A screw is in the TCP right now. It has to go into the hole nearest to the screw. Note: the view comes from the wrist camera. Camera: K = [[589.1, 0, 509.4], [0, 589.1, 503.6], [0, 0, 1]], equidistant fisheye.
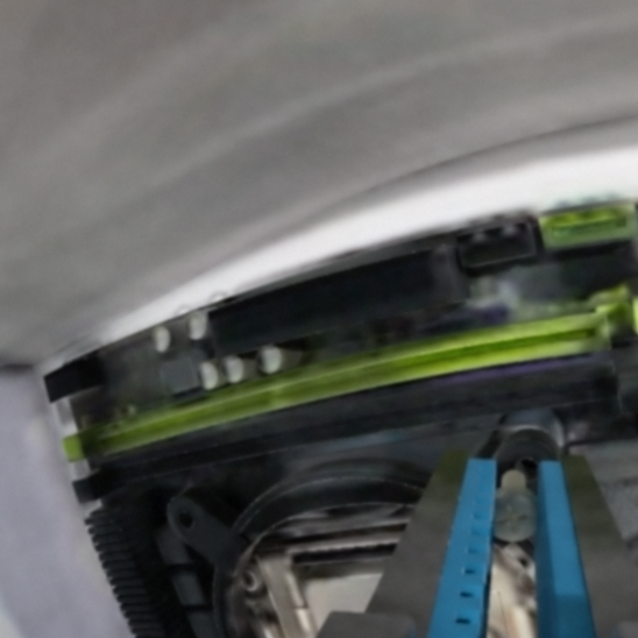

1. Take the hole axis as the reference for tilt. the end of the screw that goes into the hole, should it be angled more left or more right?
right

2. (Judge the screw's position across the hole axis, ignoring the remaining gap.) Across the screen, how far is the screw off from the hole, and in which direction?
2 mm to the left
